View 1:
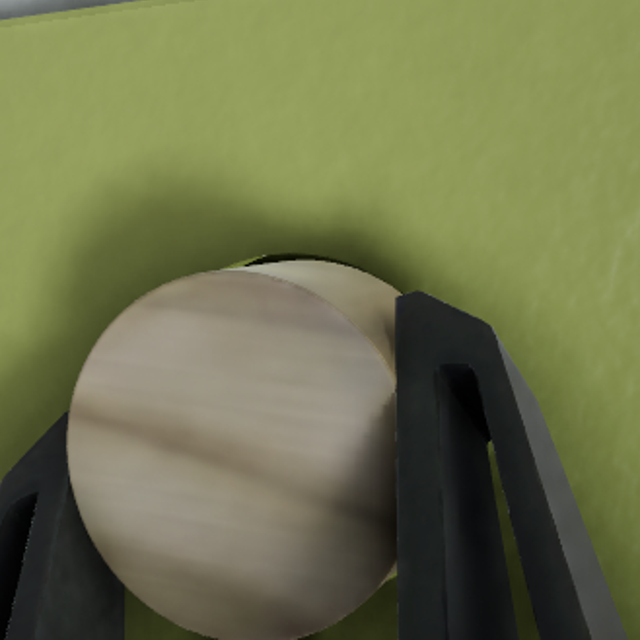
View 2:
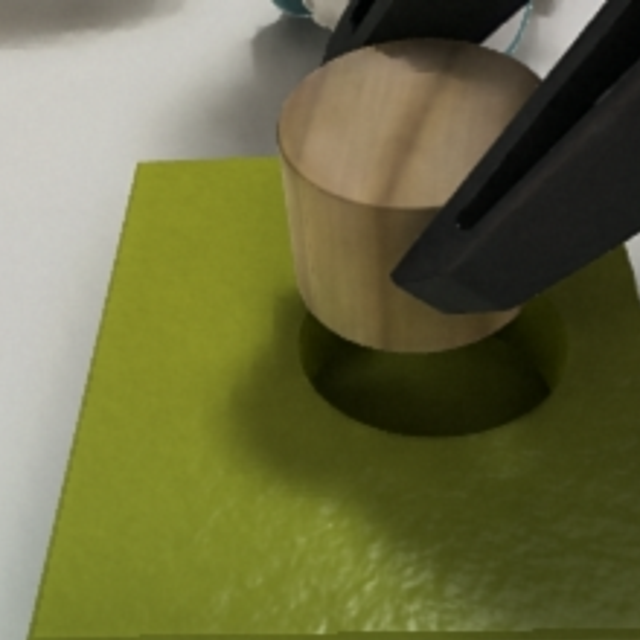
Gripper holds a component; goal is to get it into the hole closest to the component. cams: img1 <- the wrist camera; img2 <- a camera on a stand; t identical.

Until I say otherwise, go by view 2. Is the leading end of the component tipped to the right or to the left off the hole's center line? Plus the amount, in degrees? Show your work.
Leading end at [416, 265]
20 mm back along its center line: [416, 128]
If it were straight, that would be at [421, 120]
The difference has a component of 4.5 px to the left
At about 8.89 px/mm, that's 4.5 / 8.89 = 0.5 mm
Its rear end leans asin(0.5 / 20) = 1° that way, so its leading end points to the right
So: right, 1°
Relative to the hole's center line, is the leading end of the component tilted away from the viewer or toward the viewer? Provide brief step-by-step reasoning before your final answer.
Leading end at [416, 265]
20 mm back along its center line: [416, 128]
If it were straight, that would be at [421, 120]
The difference has a component of 7.6 px toward the viewer
At about 4.78 px/mm, that's 7.6 / 4.78 = 1.6 mm
Its rear end leans asin(1.6 / 20) = 5° that way, so its leading end points away from the viewer
So: away
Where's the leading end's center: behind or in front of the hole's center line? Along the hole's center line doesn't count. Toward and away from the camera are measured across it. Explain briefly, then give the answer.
View 2: leading end at [416, 265], hole at [432, 338]
View 1: leading end at [308, 420], hole at [294, 426]
Let g be the gap along the axis, d the offset away from view 2's camera, and s the offset to the right in view 2
s ≈ -2.5 mm
In view 2 it looks 9.3 mm out along the axis: 0.75 g + 0.66 d + 0.01 s = 9.3
In view 1 it looks -1.5 mm out along the axis: 0.29 g - 0.74 d + 0.6 s = -1.5
Solving: g = 9.2 mm, d = 3.6 mm
So: behind
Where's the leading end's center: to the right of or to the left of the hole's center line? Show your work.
Leading end at [416, 265], hole at [432, 338]
Gap along the axis ≈ 9.2 mm
Pushed straight in, it lands at [414, 320]
Its miss has a component of 18.4 px to the left
Scale that way ≈ 7.38 px/mm
Offset = 18.4 / 7.38 = 2.5 mm
So: left
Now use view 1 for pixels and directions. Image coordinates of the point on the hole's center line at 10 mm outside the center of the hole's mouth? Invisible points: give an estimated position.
[271, 444]
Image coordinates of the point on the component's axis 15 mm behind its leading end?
[257, 445]
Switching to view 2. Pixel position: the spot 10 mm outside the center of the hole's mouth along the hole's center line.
[435, 278]
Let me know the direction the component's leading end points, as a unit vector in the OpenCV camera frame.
[0.08, 0.55, 0.83]
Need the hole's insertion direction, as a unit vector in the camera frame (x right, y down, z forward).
[0.05, 0.61, 0.79]
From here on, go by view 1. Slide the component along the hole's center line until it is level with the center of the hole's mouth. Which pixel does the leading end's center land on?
[328, 404]
